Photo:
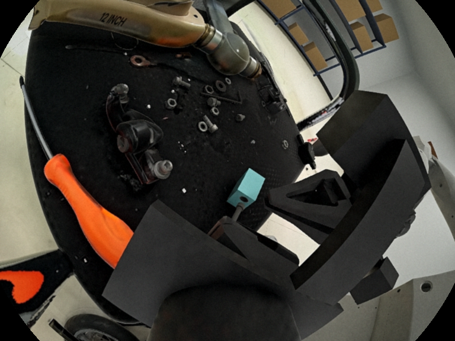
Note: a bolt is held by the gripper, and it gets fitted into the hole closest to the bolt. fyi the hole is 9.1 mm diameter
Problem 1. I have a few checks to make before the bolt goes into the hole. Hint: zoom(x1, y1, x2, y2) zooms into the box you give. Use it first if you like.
zoom(180, 150, 280, 250)
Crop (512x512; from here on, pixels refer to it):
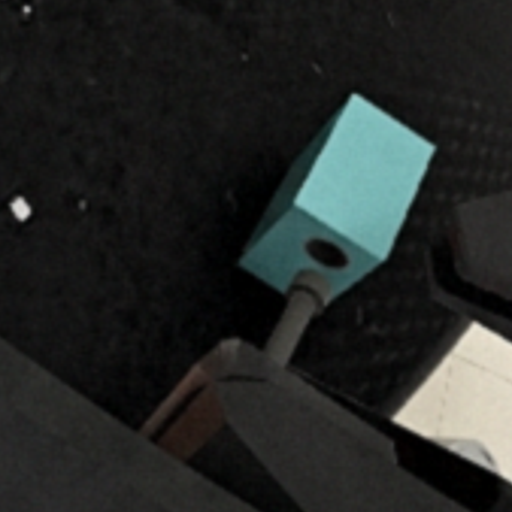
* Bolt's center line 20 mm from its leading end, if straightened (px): (270, 367)
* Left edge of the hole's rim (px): (305, 243)
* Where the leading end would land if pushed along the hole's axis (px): (330, 250)
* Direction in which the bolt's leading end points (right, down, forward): [0.41, -0.53, 0.74]
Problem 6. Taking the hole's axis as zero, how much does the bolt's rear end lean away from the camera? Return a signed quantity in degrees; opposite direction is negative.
-12.2
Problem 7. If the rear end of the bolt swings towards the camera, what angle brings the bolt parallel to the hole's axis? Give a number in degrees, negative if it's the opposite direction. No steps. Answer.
-12.2
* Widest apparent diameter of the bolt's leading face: 42 px
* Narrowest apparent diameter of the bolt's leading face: 28 px
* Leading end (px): (314, 282)
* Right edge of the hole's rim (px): (346, 264)
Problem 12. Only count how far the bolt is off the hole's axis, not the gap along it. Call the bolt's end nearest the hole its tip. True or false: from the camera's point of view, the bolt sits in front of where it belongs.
True
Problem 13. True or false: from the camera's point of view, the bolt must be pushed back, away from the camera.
True
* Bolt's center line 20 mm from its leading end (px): (274, 356)
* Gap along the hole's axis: 0.0081 m
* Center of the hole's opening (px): (326, 254)
